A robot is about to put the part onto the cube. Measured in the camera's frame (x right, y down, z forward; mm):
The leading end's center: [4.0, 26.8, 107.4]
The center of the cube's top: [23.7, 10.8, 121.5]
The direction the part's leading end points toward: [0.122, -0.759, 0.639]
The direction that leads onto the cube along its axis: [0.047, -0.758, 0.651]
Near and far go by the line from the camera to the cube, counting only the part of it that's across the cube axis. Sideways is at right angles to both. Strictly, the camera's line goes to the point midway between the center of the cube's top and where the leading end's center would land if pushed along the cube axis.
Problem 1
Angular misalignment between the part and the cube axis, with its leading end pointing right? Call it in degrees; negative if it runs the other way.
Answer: 4
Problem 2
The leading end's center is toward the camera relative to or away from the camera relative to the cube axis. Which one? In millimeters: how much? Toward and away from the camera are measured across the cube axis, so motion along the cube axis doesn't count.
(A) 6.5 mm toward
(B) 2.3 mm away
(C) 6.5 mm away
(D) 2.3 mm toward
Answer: D
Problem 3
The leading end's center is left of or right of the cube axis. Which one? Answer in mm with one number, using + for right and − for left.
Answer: -18.5
